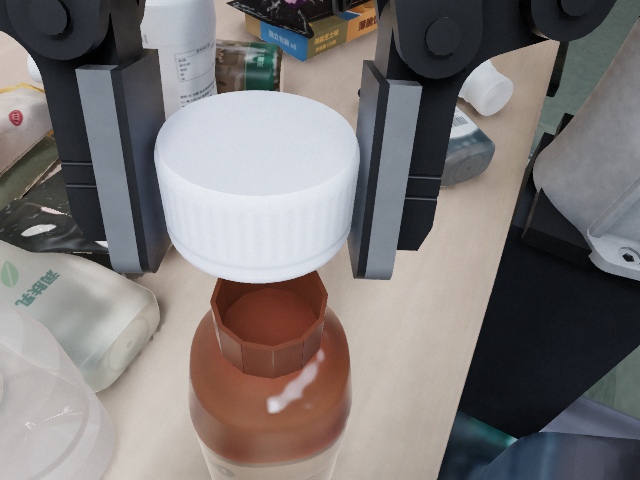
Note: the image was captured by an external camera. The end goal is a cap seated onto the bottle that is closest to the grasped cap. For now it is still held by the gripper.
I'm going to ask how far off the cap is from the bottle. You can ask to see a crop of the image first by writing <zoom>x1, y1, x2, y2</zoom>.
<zoom>80, 120, 440, 480</zoom>
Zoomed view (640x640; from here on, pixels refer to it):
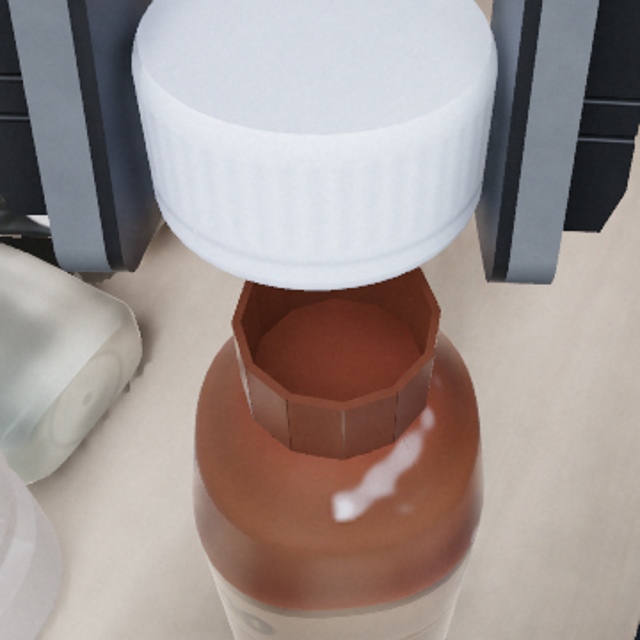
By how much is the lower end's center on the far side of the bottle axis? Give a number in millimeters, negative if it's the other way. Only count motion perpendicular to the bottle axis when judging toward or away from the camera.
-5.9
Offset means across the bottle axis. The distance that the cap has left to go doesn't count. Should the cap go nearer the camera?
No
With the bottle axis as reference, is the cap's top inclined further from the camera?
Yes
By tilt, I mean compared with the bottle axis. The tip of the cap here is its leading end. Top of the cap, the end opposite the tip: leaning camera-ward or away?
Away
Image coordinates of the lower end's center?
[321, 178]
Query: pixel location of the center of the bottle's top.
[337, 316]
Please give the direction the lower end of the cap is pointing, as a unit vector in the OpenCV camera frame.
[-0.06, 0.73, 0.68]
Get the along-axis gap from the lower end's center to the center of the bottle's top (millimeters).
39.5
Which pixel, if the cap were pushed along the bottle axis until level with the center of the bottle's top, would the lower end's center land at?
[326, 348]
